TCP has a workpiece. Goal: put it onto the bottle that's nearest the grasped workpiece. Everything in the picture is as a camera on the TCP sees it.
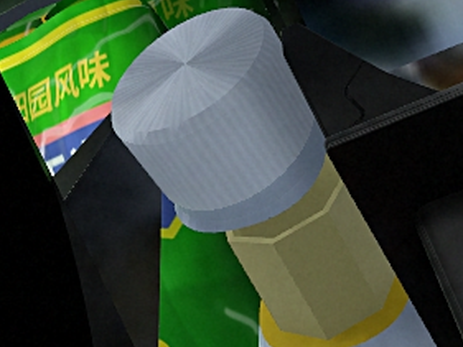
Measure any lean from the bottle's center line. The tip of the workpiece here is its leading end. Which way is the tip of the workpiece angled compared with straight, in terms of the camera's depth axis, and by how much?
Away from the camera, 15°
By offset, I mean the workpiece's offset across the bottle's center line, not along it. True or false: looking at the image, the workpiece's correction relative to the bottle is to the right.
True
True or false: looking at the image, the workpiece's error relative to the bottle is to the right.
False
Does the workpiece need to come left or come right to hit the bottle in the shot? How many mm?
Right, 2.6 mm
